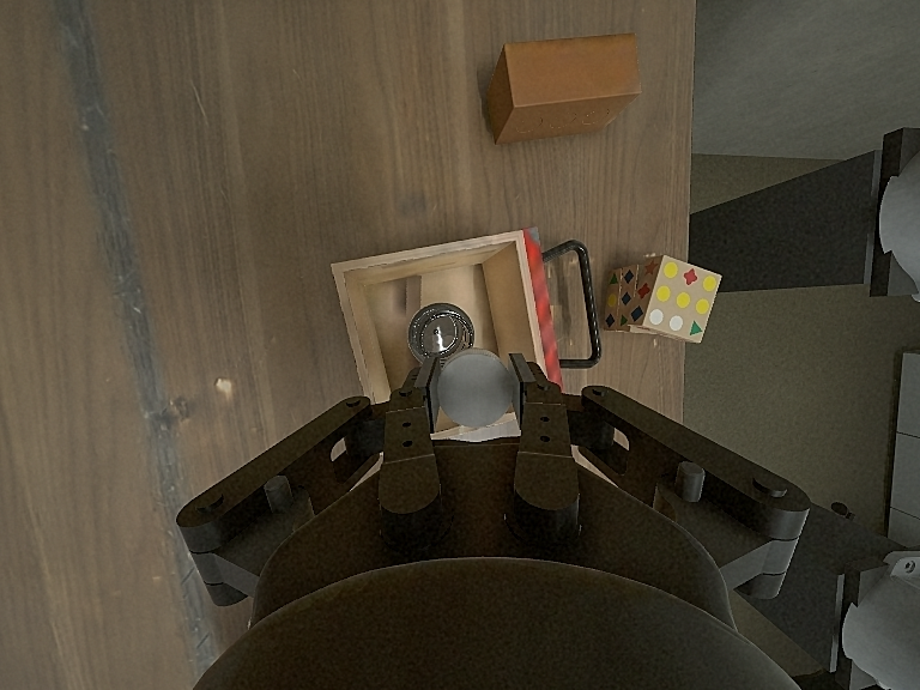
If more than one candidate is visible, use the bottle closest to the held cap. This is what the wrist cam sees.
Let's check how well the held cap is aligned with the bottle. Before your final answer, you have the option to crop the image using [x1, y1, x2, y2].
[350, 270, 570, 490]
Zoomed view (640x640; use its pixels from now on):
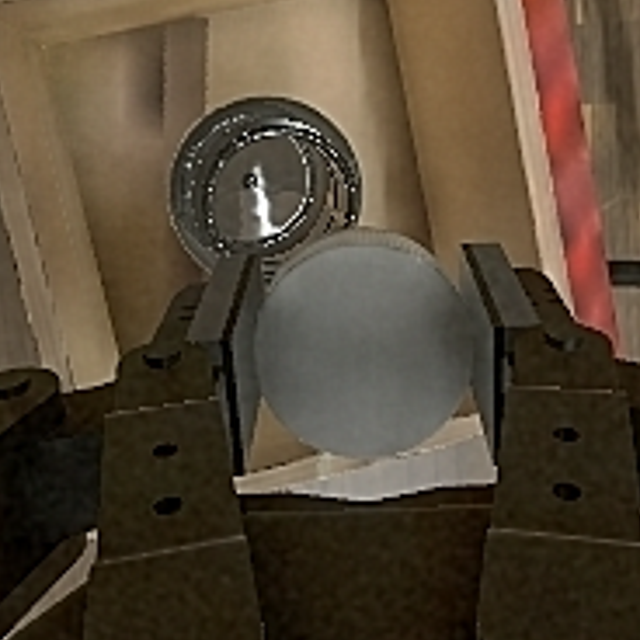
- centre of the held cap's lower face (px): (361, 326)
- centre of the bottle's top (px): (282, 204)
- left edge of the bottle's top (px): (201, 206)
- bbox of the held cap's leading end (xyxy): [262, 226, 462, 422]
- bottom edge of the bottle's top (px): (282, 283)
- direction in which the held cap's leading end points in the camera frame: [0.04, -0.12, 0.99]
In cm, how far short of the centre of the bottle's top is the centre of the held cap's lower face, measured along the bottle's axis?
Can't tell exactly from nearly end-on: about 2.00 to 3.90 cm. A side view would settle it.
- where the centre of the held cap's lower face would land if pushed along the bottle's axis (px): (336, 299)
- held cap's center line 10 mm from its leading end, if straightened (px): (374, 339)
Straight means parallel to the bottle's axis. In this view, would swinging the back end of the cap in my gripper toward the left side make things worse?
Yes
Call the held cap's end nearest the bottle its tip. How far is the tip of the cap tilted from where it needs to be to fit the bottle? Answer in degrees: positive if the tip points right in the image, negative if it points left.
+12°
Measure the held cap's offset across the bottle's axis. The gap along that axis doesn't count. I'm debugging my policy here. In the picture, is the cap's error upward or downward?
Downward
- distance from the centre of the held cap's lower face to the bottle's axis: 2.32 cm
